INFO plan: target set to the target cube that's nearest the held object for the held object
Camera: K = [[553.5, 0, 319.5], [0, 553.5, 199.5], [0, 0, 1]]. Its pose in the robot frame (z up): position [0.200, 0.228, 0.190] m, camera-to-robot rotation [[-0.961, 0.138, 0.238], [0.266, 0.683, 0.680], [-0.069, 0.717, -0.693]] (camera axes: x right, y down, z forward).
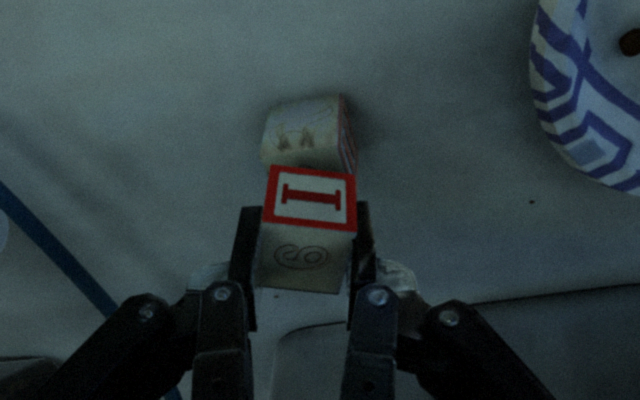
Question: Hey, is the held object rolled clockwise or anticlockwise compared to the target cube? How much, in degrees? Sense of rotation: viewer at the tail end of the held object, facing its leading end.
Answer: 25 degrees clockwise
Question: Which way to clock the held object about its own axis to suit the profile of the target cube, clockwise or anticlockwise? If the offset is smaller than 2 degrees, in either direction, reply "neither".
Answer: anticlockwise
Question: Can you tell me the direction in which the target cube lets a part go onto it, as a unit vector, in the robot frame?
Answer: [0.00, 0.00, -1.00]
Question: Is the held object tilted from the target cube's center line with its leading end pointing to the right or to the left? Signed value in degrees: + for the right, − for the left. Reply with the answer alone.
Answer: -3
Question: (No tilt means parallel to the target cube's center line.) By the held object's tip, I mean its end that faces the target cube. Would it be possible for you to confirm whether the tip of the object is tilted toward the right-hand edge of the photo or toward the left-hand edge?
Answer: It is tilted toward the left-hand edge.
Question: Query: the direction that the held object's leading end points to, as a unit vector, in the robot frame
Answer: [0.08, 0.08, -0.99]
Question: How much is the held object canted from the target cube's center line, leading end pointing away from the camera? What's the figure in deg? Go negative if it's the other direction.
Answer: 6
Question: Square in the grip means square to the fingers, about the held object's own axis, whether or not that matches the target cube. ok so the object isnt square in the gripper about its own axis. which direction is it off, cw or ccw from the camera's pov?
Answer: cw
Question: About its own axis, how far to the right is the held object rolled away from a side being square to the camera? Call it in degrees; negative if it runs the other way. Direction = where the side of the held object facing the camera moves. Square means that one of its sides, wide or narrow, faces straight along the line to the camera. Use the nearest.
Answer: 7
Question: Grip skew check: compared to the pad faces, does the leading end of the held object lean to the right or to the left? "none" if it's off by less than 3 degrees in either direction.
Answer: none
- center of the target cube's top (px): (309, 180)
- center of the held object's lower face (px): (306, 201)
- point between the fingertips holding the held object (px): (303, 225)
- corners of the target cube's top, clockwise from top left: (257, 157), (338, 143), (357, 203), (283, 213)
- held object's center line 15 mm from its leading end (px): (305, 230)
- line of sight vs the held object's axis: 41 degrees
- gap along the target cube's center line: 11.0 mm
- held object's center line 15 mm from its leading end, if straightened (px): (302, 233)
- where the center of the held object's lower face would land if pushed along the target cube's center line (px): (309, 180)
